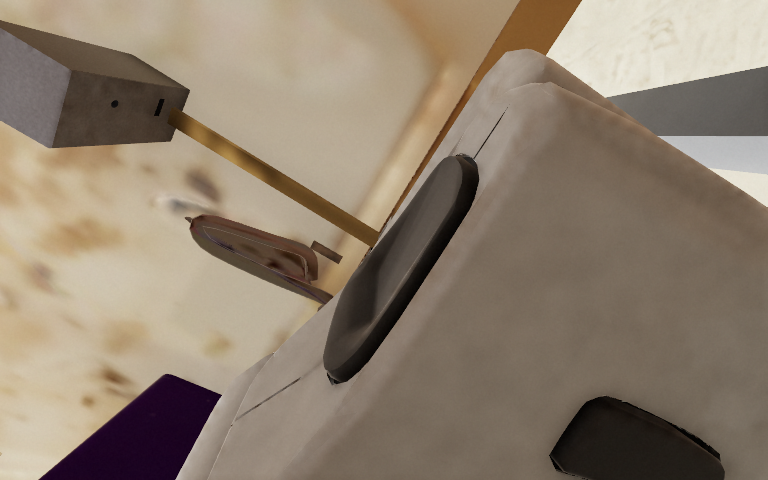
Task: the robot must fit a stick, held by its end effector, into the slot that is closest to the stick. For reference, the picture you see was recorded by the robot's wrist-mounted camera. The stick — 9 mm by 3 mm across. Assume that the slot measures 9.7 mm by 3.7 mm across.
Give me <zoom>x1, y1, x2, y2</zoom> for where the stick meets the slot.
<zoom>120, 70, 220, 170</zoom>
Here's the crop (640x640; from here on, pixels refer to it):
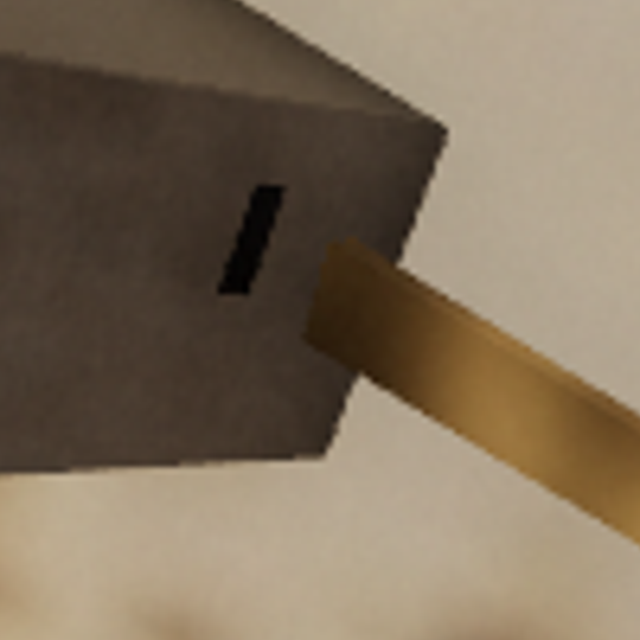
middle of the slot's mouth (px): (252, 240)
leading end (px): (328, 290)
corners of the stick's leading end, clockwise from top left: (329, 241), (354, 239), (327, 337), (301, 340)
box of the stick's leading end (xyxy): [301, 239, 354, 340]
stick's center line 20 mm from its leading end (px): (543, 421)
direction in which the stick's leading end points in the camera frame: [-0.85, -0.52, -0.08]
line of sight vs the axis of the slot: 59°
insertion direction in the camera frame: [-0.85, -0.52, -0.09]
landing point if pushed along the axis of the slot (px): (271, 256)

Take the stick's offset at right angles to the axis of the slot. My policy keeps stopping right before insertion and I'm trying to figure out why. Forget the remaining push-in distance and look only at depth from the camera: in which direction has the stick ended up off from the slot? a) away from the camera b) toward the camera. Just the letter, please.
a

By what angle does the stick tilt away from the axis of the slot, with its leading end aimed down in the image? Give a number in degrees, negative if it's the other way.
0

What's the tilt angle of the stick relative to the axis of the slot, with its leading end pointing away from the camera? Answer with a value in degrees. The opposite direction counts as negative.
1

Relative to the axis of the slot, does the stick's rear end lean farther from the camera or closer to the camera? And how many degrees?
closer, 1°
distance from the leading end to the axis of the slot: 3.2 mm
